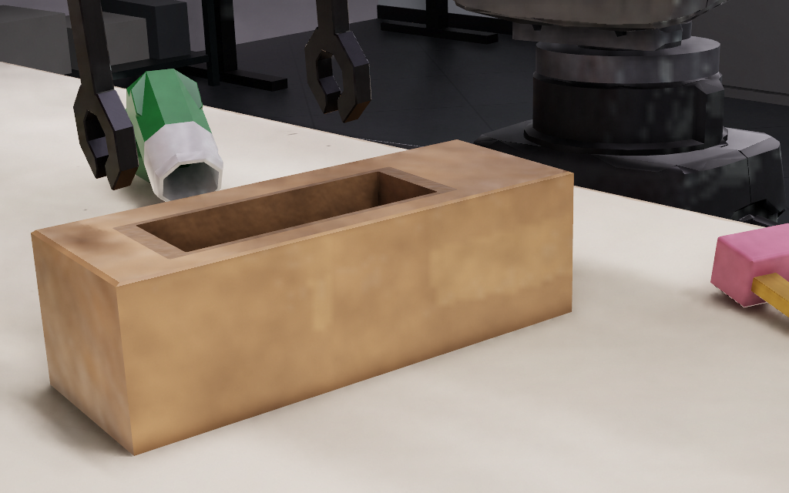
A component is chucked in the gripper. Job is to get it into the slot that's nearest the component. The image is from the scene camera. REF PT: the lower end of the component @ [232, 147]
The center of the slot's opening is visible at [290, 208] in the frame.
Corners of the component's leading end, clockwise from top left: [92, 177], [335, 108], [362, 120], [115, 193]
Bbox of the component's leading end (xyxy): [92, 108, 362, 193]
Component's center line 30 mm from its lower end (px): [217, 15]
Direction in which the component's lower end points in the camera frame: [0.06, 0.90, 0.43]
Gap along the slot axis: 14.1 mm
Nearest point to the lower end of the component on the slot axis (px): [287, 147]
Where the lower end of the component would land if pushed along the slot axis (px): [237, 208]

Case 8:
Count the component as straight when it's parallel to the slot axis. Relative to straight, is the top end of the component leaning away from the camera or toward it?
It leans 6.6 degrees toward the camera.

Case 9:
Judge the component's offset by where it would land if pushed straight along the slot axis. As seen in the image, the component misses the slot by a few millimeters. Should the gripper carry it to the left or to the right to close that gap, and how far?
To the right, 12.0 mm

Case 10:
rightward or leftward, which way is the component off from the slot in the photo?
leftward

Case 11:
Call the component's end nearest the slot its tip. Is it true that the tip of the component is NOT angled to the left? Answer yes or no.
yes

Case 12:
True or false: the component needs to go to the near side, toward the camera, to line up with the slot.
True

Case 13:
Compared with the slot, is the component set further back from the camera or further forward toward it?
Further back

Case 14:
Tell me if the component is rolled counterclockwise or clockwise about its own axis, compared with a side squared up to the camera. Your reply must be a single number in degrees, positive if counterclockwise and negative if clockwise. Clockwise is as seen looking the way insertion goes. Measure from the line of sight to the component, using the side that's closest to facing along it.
26.6
